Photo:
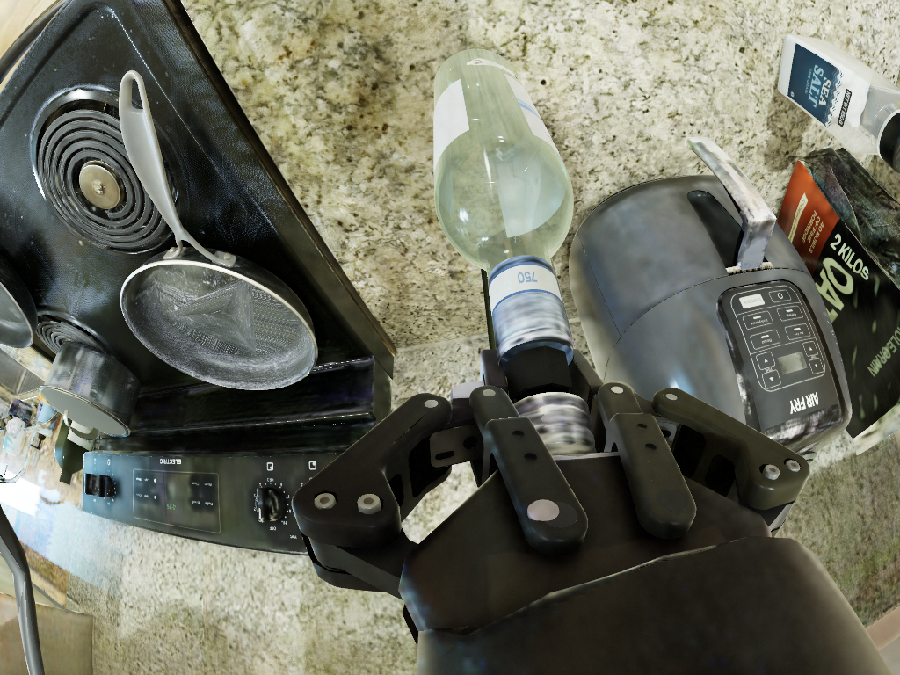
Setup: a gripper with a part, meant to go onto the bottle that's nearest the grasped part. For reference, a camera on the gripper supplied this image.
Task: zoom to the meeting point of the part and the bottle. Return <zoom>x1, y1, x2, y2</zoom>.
<zoom>470, 360, 600, 490</zoom>
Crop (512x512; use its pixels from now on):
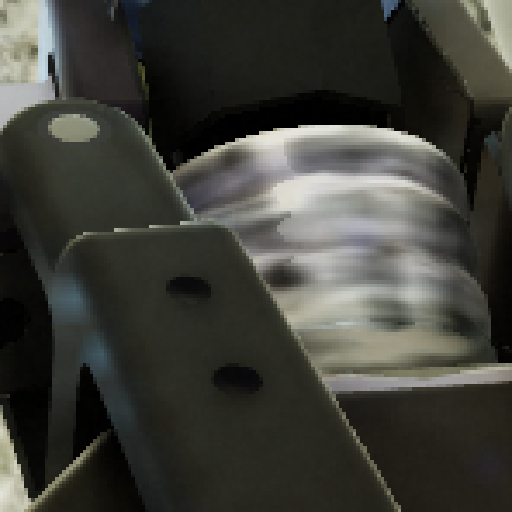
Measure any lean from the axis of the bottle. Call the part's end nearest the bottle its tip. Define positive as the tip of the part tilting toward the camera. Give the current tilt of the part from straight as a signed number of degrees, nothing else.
-6.1
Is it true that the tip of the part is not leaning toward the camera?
Yes
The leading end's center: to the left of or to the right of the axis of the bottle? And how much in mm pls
0.5 mm right
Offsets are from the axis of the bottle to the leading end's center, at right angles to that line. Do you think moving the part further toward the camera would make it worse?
Yes
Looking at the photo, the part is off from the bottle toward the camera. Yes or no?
Yes
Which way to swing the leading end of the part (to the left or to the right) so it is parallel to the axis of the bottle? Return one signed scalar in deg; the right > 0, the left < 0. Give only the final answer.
-1.4
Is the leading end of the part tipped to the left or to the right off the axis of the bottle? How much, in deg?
1.4° right
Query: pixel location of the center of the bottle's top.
x=285, y=152
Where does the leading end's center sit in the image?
x=300, y=210
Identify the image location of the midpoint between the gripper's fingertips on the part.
x=232, y=32
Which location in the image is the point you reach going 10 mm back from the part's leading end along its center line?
x=312, y=312
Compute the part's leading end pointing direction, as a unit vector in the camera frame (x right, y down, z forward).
[0.02, -0.77, 0.64]
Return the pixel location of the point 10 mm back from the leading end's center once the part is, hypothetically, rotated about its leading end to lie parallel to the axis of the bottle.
x=316, y=316
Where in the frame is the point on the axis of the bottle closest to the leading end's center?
x=295, y=218
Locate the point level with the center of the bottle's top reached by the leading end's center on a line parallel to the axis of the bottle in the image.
x=289, y=143
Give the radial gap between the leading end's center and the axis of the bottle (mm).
1.8
